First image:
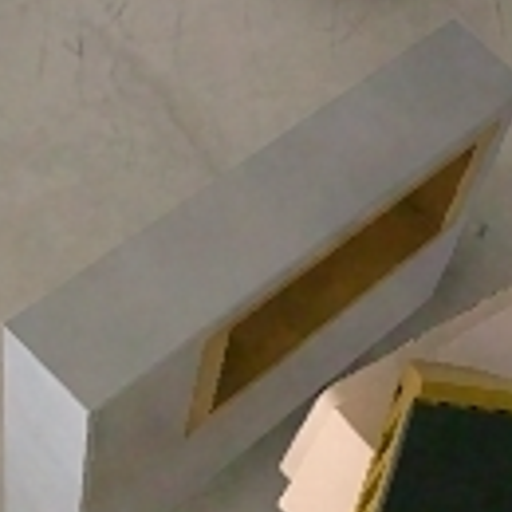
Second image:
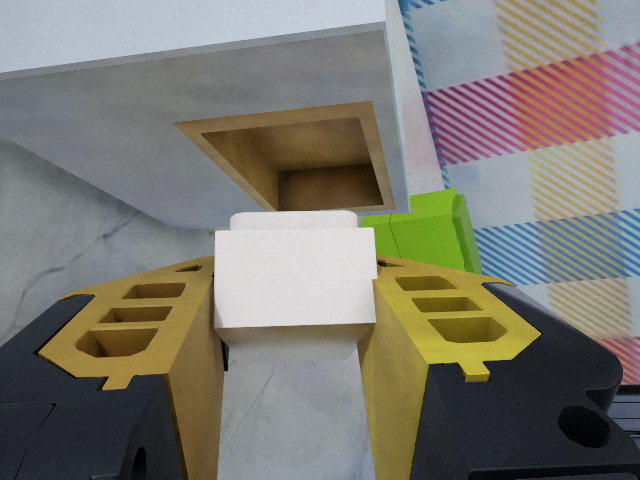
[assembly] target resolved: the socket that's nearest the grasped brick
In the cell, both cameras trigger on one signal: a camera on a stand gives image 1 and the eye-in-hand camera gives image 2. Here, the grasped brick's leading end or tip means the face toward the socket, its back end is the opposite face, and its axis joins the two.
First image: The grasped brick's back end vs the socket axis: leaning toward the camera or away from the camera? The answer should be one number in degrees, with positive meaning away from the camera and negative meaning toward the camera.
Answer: -4
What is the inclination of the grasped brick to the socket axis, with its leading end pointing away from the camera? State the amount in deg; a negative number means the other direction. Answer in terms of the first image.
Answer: 4
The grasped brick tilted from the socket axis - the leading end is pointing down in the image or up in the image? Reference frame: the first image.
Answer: up
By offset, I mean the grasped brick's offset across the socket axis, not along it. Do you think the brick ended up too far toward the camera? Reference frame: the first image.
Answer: No
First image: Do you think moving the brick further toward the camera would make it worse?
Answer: No
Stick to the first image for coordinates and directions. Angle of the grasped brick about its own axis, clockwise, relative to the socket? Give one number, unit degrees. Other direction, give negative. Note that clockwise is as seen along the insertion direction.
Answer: 14
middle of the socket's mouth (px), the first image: [346, 275]
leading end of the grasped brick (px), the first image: [404, 370]
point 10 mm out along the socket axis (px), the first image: [382, 310]
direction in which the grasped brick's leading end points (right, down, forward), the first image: [-0.67, -0.70, 0.25]
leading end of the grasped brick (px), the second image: [292, 252]
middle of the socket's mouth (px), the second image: [309, 175]
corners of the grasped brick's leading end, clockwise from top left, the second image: [228, 211], [358, 209], [335, 278], [246, 281]
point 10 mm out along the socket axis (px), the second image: [310, 211]
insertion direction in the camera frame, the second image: [-0.03, -0.97, 0.22]
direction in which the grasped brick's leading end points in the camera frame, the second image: [-0.04, -0.95, 0.31]
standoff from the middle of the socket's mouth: 0.0212 m
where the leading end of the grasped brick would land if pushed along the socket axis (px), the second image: [291, 172]
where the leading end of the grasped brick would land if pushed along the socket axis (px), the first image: [328, 296]
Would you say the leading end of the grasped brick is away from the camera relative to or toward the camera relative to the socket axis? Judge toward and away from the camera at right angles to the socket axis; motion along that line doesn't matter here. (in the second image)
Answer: toward
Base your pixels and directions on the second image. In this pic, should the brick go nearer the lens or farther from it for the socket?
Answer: Farther
